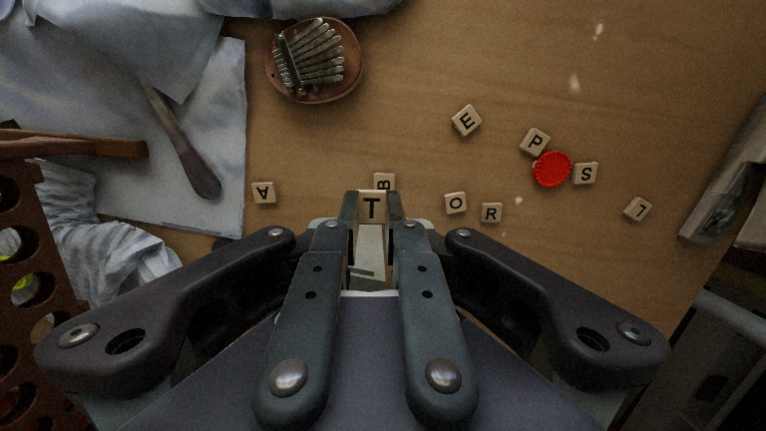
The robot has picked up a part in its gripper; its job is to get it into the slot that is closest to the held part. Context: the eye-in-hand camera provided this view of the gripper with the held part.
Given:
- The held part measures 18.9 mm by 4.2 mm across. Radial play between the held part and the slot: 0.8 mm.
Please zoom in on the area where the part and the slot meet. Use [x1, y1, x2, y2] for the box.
[300, 190, 470, 360]
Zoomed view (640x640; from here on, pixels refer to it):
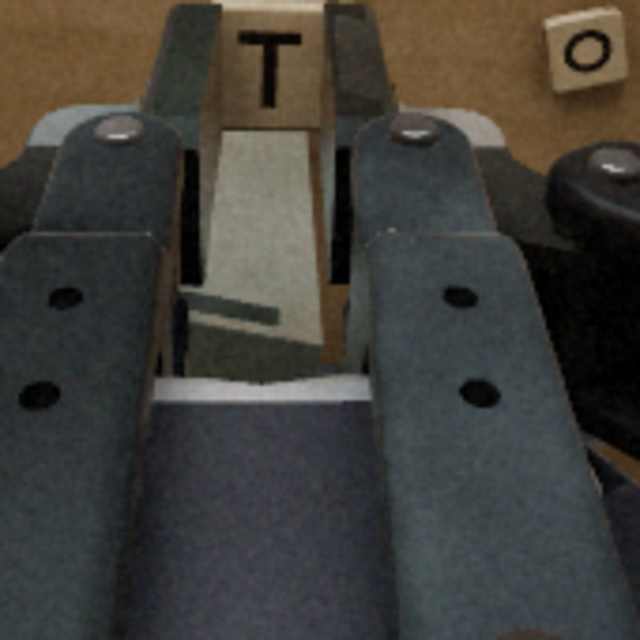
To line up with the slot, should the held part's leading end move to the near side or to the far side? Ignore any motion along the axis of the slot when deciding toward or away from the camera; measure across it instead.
far side
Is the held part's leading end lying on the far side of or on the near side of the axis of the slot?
near side
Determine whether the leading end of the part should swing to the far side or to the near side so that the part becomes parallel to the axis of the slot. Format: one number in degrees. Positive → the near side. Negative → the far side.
-3
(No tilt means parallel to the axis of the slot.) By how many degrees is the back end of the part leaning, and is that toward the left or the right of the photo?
12°, toward the left.
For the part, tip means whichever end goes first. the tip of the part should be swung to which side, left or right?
left
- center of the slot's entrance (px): [220, 306]
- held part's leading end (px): [270, 129]
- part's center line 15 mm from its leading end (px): [272, 29]
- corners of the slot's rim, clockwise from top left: [161, 286], [280, 308], [280, 327], [157, 304]
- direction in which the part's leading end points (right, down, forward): [-0.03, 0.96, 0.27]
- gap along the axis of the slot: 35 mm
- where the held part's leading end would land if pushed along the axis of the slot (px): [221, 328]
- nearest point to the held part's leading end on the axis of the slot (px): [267, 113]
